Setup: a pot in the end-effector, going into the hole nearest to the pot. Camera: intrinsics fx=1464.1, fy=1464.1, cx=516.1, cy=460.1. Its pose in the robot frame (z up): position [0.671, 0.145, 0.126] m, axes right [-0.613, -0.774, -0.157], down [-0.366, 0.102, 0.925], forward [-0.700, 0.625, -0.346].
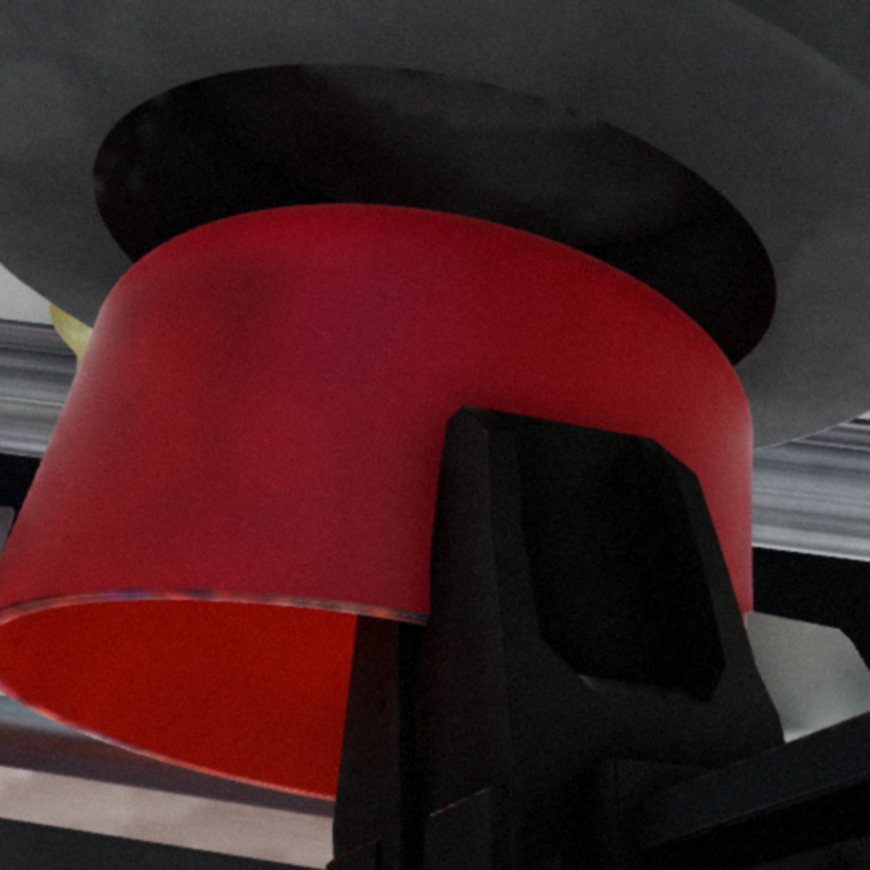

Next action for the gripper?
Swing the pot's rear end 4.2° further from the camera, pivoting on its leading end. Shift the pot 2 mm to the left and 5 mm nearer to the camera. Then push it straight in.
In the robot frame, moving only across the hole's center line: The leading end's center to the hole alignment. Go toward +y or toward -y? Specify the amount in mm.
2 mm -y
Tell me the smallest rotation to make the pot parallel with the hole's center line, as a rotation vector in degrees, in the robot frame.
[-4, -2, 0]
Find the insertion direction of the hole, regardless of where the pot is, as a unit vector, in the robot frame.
[0.00, 0.00, -1.00]
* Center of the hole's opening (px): (434, 272)
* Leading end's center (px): (431, 368)
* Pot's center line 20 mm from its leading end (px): (405, 513)
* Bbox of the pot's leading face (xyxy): [133, 193, 731, 492]
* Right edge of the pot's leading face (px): (720, 423)
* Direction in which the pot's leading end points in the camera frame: [0.13, -0.90, 0.41]
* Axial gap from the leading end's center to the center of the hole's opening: 11 mm
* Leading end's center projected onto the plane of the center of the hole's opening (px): (446, 292)
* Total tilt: 4.2°
